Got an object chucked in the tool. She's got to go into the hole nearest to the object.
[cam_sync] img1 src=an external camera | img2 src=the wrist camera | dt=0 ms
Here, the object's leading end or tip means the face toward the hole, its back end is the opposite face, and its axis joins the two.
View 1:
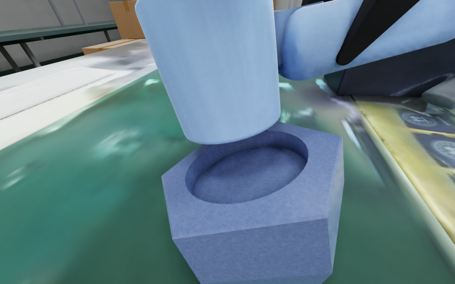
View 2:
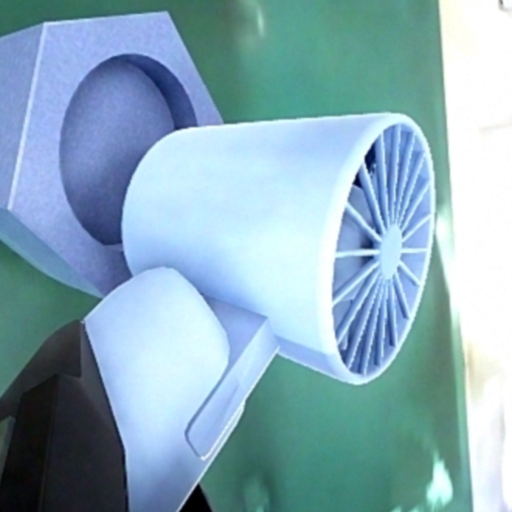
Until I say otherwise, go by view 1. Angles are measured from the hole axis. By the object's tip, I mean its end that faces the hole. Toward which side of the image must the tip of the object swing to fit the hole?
Right
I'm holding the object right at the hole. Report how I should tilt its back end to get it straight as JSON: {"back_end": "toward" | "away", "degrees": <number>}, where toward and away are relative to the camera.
{"back_end": "away", "degrees": 3}
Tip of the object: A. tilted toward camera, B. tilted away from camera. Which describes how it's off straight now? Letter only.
B
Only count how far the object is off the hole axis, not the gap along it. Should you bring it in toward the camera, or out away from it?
In toward the camera
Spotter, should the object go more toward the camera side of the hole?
Yes
